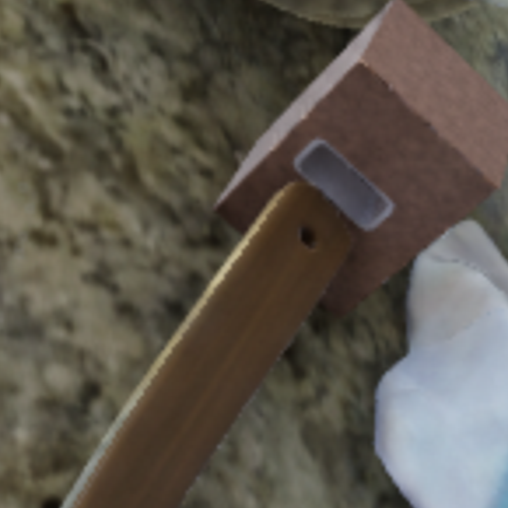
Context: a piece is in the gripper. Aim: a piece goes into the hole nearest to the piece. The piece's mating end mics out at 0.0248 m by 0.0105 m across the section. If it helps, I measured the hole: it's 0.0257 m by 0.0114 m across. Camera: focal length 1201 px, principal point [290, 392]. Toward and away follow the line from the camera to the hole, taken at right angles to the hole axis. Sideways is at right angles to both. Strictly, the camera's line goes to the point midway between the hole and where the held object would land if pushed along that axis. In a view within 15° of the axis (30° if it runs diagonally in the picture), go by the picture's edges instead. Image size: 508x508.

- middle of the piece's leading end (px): [320, 210]
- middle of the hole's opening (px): [343, 185]
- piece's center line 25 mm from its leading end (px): [288, 257]
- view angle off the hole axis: 33°
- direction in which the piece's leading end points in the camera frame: [0.35, -0.60, 0.72]
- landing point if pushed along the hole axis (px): [322, 206]
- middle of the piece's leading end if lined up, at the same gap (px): [341, 189]
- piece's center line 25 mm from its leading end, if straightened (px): [294, 259]
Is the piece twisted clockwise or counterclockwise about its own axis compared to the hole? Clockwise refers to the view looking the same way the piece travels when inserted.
clockwise
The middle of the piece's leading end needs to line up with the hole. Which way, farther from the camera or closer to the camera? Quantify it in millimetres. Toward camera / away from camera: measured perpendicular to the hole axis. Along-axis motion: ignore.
9 mm closer
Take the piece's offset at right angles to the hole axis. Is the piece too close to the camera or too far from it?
Too far
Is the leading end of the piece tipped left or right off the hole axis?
right
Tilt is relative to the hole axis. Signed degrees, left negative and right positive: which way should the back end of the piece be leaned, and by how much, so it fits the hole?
+4°
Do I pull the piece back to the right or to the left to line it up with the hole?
right
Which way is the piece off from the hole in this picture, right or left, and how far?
Left, 2 mm
